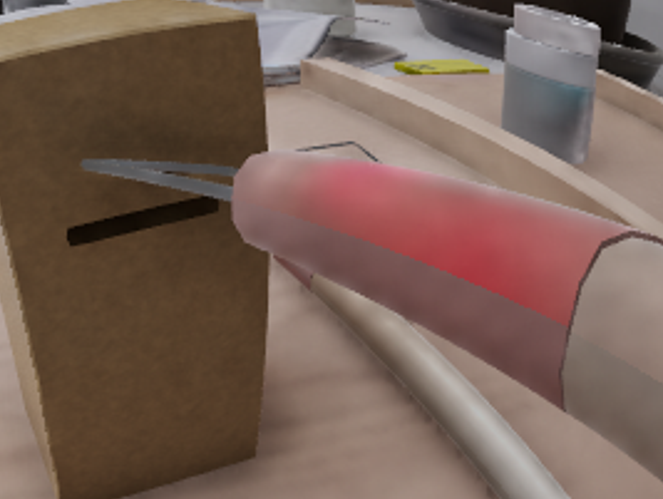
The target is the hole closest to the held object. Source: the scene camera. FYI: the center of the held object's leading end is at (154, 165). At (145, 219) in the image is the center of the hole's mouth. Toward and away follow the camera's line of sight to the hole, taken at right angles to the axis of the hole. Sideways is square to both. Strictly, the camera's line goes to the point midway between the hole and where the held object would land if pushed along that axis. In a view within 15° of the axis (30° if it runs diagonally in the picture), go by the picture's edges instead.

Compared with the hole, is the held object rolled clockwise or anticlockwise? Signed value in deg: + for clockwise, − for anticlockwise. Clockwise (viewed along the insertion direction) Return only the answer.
14
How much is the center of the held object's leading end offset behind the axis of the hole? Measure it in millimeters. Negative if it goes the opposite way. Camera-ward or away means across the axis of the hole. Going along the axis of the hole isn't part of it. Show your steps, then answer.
Leading end at (154, 165), hole at (145, 219)
Gap along the axis ≈ 2.6 mm
Pushed straight in, it lands at (146, 160)
Its miss has a component of 37.2 px toward the viewer
Scale that way ≈ 6.36 px/mm
Offset = 37.2 / 6.36 = 5.8 mm
So: -5.8
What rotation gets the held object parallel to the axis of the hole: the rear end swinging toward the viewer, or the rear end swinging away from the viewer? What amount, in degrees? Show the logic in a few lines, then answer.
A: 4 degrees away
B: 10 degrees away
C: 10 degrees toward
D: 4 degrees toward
Leading end at (154, 165)
30 mm back along its center line: (274, 194)
If it were straight, that would be at (278, 266)
The difference has a component of 44.4 px toward the viewer
At about 8.37 px/mm, that's 44.4 / 8.37 = 5.3 mm
Its rear end leans asin(5.3 / 30) = 10° that way, so its leading end points away from the viewer
So: B
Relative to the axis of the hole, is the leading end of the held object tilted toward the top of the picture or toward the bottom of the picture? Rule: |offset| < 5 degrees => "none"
down
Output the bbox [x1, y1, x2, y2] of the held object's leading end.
[80, 158, 223, 174]
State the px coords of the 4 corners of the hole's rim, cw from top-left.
(64, 228), (219, 192), (220, 211), (68, 248)
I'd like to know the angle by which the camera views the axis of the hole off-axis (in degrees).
32 degrees
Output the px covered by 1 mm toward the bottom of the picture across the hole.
6.9
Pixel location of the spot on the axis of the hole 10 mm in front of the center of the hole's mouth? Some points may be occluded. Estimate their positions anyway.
(175, 248)
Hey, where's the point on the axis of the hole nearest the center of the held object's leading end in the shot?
(153, 226)
